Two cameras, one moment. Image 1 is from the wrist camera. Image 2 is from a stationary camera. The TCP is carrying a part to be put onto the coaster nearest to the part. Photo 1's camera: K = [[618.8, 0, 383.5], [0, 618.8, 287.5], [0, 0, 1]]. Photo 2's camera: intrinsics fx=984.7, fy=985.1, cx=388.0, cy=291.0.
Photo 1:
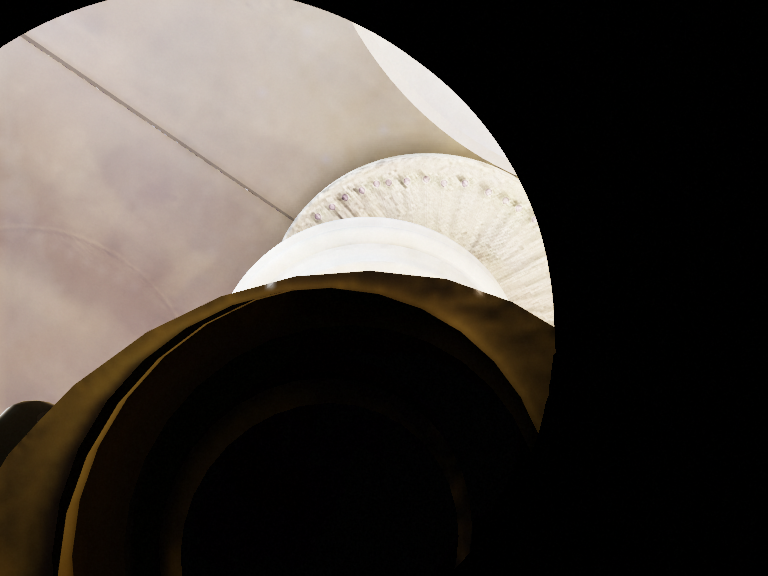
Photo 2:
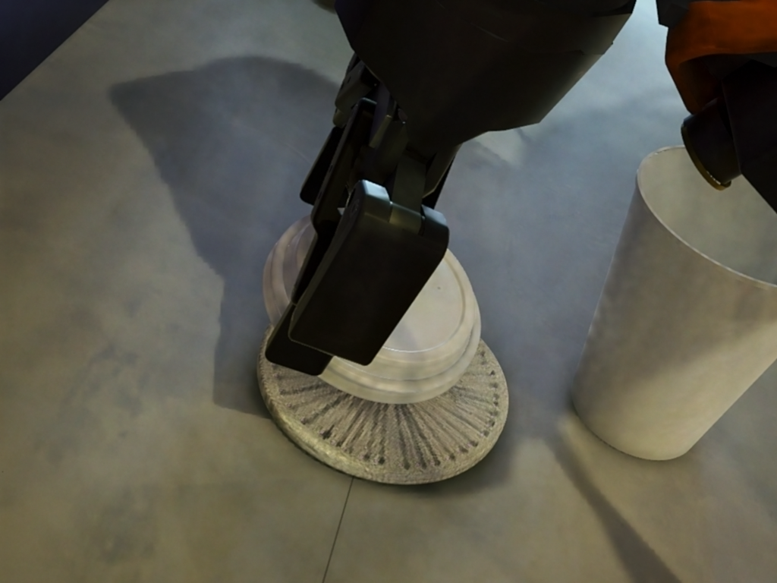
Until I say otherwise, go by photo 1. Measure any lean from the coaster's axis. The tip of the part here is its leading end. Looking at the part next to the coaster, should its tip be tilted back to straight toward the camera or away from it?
Its tip should be tilted back toward the camera.
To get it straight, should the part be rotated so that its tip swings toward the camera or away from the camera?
Toward the camera
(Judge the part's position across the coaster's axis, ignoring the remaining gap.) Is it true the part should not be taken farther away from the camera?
Yes
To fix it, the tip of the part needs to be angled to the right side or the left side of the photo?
It needs to be angled to the right side.
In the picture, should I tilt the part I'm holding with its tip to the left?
No
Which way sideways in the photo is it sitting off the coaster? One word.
left
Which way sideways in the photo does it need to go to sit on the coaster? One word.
right
